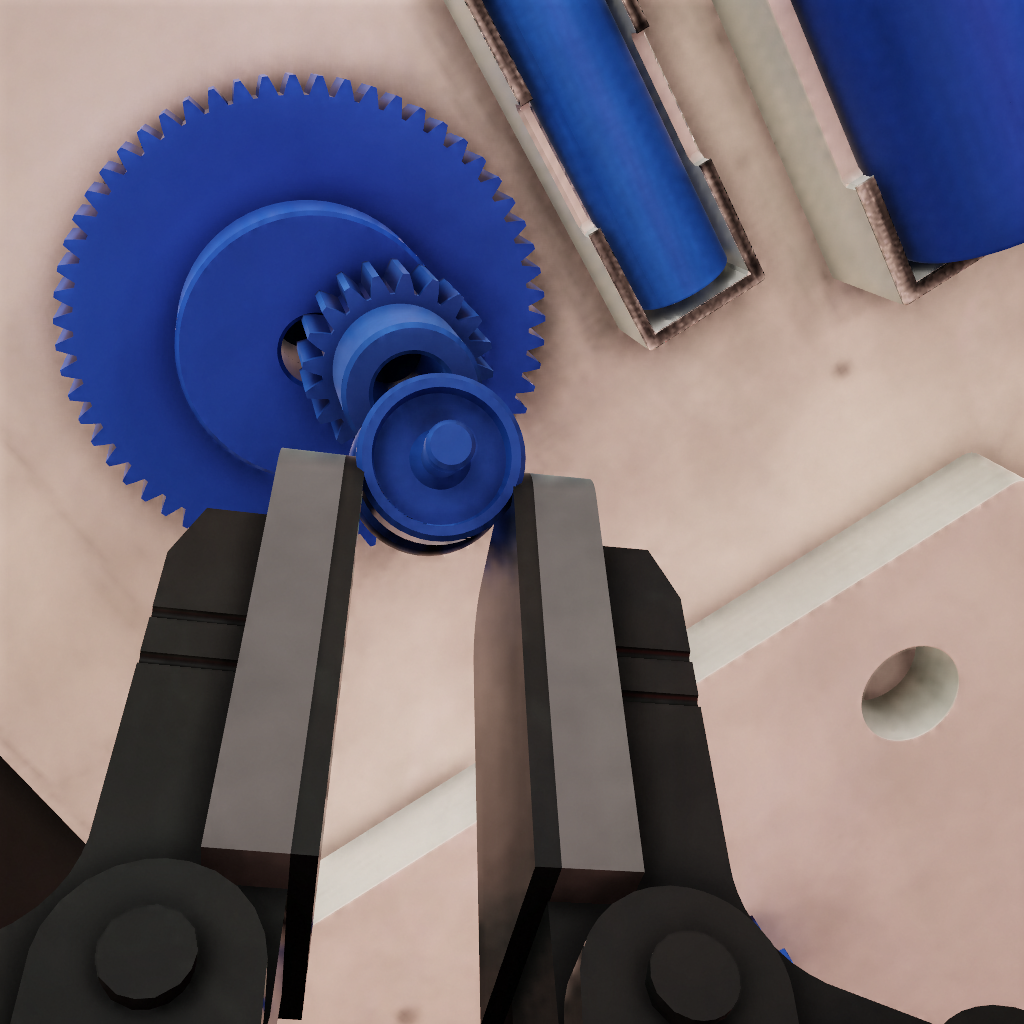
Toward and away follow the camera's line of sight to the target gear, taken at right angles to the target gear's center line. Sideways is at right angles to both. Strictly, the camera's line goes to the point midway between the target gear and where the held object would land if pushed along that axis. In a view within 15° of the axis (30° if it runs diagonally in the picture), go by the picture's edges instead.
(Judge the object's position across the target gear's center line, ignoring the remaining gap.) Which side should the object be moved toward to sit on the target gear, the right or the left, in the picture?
right
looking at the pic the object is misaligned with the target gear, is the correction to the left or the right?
to the right
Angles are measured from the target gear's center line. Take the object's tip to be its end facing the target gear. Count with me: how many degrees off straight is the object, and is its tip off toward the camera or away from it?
25 degrees, away from the camera.
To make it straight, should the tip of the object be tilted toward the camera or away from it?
The tip should be tilted 25° toward the camera.
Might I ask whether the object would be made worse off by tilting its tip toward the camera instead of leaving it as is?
No
